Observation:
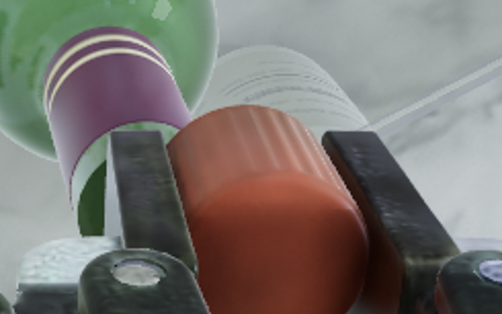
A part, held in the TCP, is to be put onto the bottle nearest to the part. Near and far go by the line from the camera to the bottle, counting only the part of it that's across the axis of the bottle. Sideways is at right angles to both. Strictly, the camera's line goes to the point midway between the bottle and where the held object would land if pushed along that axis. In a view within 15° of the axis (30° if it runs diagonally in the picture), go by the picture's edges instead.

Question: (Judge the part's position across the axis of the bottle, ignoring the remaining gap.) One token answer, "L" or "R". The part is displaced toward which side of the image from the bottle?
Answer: R

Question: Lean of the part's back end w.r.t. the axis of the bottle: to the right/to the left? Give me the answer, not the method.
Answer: Left

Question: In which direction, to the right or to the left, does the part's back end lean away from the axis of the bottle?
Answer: Left

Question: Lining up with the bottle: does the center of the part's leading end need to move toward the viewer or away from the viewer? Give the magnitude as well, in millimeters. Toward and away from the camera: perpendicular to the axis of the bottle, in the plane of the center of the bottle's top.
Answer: 2 mm away

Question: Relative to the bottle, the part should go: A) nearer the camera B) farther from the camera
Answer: B

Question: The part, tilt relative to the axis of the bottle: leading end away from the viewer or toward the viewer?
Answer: Away

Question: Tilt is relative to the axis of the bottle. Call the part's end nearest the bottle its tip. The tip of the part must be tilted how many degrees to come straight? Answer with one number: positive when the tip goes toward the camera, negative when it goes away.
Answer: +2°
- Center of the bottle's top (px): (150, 210)
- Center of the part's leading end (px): (240, 188)
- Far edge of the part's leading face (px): (270, 261)
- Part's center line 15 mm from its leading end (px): (260, 240)
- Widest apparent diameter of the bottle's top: 148 px
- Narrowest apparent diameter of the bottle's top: 130 px
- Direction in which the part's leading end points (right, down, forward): [-0.01, -0.39, 0.92]
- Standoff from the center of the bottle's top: 8 mm
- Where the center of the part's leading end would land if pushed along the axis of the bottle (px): (226, 162)
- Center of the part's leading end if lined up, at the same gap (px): (159, 238)
